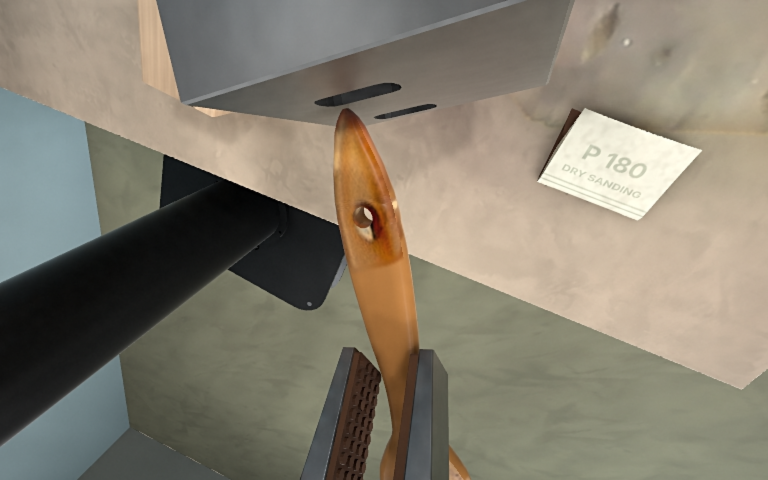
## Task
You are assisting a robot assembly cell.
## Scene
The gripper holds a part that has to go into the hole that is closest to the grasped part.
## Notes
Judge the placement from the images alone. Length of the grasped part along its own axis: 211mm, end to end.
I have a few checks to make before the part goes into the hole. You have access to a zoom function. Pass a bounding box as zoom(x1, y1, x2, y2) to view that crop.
zoom(190, 40, 470, 320)
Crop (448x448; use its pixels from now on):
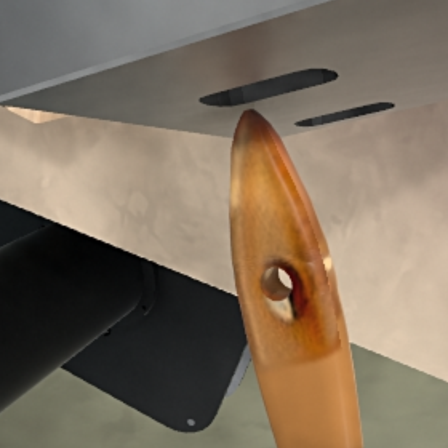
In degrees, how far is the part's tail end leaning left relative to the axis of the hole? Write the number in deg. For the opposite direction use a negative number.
-2
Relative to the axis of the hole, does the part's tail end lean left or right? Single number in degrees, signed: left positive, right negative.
-2
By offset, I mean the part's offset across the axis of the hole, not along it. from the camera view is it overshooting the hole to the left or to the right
to the left
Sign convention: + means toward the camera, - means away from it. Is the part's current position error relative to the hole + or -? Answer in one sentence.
The error is -.
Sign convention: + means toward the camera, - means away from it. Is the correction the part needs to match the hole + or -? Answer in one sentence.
The correction is +.
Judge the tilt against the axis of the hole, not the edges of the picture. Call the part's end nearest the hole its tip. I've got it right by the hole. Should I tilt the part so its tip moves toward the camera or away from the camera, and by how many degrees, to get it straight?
Tip away from the camera, 5°
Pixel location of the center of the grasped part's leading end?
[249, 110]
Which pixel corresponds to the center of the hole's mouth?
[268, 89]
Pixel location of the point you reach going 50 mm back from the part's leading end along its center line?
[303, 364]
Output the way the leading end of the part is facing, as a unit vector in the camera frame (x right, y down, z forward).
[-0.19, -0.95, -0.24]
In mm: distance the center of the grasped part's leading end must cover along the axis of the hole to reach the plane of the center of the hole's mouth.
1 mm
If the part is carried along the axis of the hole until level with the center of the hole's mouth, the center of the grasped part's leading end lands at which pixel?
[247, 103]
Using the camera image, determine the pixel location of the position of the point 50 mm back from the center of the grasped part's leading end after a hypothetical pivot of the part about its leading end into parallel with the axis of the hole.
[294, 371]
